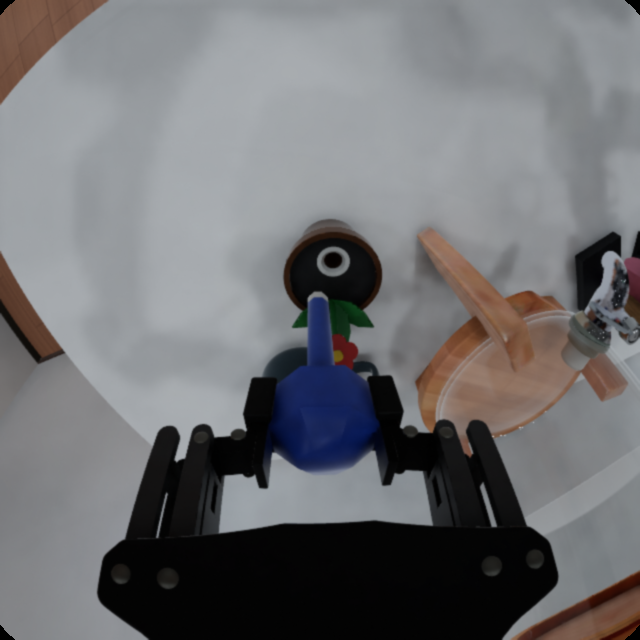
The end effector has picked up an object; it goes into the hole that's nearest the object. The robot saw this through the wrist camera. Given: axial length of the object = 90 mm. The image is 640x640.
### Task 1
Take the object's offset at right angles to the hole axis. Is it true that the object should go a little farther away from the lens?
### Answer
Yes

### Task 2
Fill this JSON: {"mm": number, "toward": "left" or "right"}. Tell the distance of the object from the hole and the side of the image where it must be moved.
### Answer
{"mm": 10.5, "toward": "right"}
